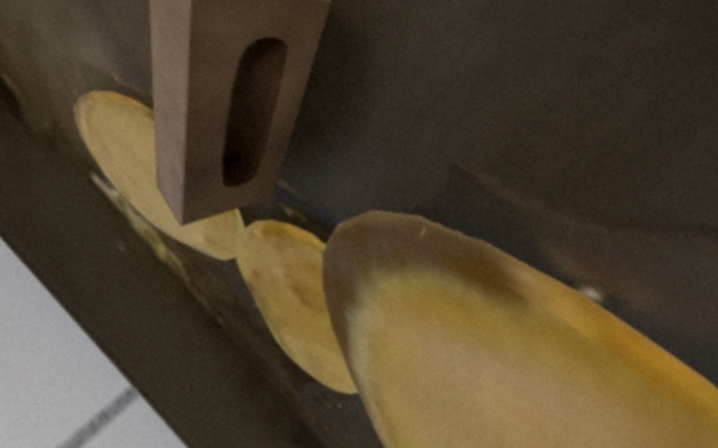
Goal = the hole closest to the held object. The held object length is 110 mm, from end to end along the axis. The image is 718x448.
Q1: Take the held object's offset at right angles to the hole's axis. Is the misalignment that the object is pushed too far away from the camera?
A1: Yes
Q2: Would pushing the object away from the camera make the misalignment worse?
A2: Yes
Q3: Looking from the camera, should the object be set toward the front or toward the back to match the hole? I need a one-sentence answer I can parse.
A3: It should be set toward the front.
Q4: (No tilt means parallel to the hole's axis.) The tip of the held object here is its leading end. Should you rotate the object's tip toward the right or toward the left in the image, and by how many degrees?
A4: Toward the left, 2°
